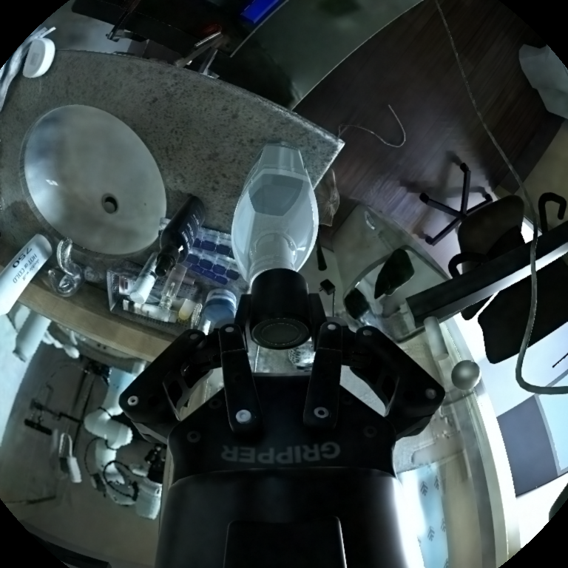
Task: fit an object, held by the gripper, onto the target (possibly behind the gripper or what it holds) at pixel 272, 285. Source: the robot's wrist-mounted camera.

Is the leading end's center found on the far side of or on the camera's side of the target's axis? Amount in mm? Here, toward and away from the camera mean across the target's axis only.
1.4 mm to the far side

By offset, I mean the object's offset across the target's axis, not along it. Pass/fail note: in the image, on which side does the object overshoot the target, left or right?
Right
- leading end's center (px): [279, 288]
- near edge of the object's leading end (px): [279, 267]
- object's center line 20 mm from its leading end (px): [279, 309]
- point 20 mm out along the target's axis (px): [271, 305]
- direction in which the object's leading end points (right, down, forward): [-0.02, -0.71, 0.71]
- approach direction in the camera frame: [-0.02, -0.69, 0.73]
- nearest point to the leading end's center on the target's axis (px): [272, 287]
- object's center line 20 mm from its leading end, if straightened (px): [279, 309]
